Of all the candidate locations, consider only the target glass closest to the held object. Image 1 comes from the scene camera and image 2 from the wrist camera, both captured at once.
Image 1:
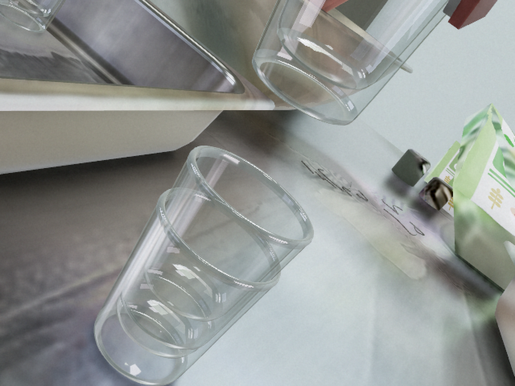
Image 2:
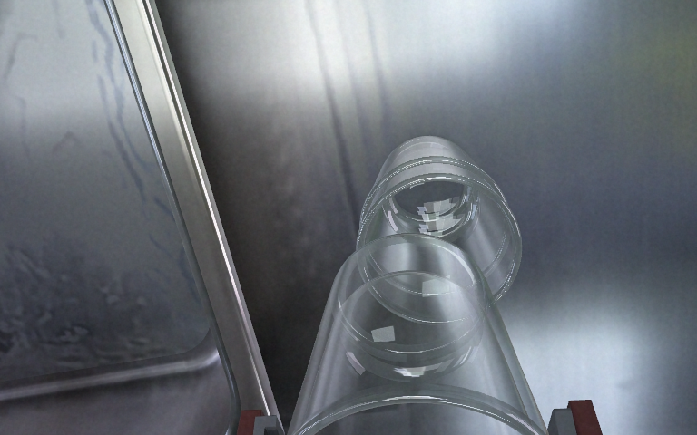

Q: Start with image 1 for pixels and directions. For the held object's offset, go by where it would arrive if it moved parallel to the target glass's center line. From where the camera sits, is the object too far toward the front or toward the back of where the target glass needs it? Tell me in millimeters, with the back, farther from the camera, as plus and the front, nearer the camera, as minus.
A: +8 mm

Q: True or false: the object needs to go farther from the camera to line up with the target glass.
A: False

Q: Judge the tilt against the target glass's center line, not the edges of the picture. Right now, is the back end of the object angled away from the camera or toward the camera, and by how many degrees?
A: Toward the camera, 10 degrees

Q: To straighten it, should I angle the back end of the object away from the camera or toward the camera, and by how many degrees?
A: Away from the camera, 10 degrees

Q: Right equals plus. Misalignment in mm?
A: -7 mm

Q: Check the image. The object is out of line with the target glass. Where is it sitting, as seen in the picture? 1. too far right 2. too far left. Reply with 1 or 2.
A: 2

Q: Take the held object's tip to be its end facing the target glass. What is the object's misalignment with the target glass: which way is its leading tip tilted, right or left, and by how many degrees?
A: Right, 4 degrees
